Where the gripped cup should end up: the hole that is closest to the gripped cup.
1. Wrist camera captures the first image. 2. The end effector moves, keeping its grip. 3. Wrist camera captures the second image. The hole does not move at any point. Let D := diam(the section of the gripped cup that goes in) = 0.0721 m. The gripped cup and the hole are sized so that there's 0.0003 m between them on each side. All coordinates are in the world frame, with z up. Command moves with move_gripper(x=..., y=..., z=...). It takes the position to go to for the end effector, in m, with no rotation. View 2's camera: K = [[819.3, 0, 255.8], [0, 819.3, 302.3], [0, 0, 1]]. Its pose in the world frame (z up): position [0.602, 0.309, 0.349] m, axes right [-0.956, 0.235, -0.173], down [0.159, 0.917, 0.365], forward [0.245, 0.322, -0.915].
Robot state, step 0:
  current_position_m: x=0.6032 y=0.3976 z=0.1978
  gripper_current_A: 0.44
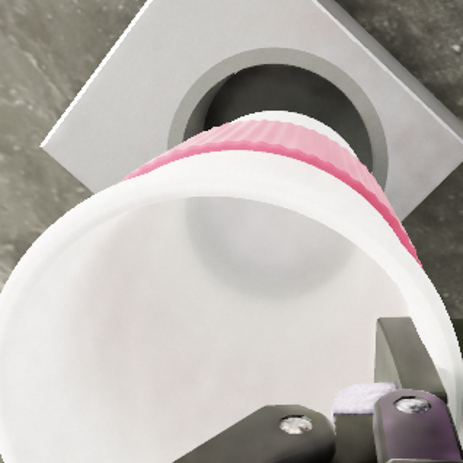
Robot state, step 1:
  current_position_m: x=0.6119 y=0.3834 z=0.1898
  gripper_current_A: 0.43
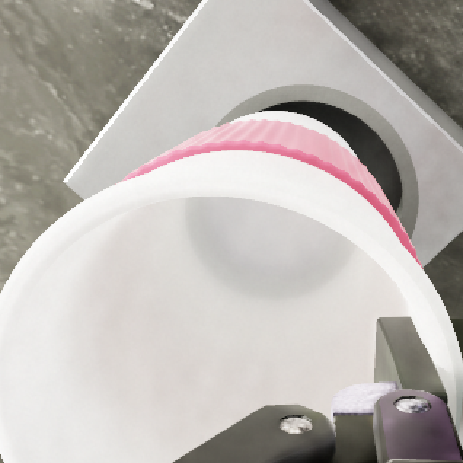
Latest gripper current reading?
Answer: 0.43 A
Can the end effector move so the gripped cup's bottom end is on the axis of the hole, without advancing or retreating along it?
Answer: move_gripper(x=0.6026, y=0.3850, z=0.1898)
